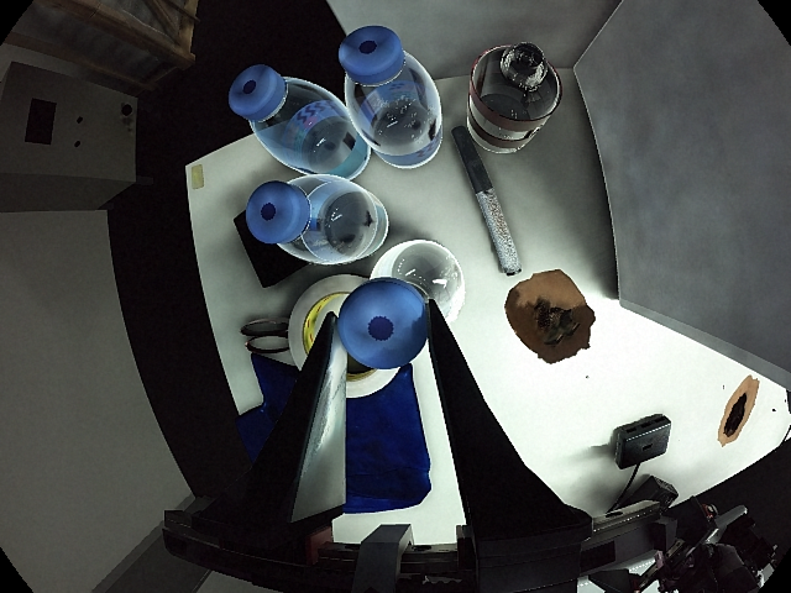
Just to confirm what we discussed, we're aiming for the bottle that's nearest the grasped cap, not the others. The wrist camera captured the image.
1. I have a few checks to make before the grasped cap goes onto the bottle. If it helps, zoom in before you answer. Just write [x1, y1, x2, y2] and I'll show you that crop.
[300, 250, 450, 400]
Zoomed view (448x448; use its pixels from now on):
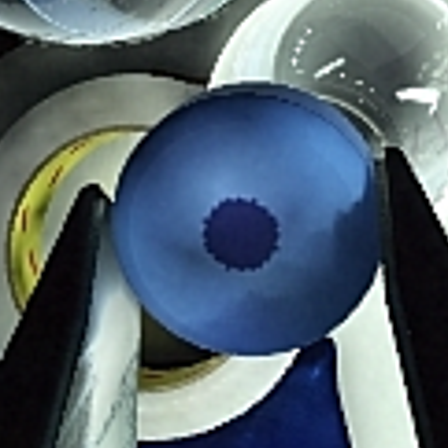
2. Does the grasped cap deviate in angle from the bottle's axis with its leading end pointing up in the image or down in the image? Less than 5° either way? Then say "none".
none
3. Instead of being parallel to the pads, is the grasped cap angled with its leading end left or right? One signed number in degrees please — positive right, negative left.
0
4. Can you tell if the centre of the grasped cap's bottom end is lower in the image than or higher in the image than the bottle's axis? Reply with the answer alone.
higher
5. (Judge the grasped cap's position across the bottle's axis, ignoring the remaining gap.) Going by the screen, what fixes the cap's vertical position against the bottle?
Bring it lower
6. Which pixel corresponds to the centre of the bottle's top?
[314, 169]
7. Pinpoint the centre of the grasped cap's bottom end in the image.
[257, 205]
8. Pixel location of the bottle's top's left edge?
[216, 166]
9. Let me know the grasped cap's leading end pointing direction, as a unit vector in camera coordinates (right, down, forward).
[0.10, -0.20, 0.97]
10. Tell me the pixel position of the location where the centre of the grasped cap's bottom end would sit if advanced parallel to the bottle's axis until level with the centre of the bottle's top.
[301, 150]
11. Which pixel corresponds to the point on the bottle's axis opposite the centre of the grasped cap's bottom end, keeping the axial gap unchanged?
[273, 231]
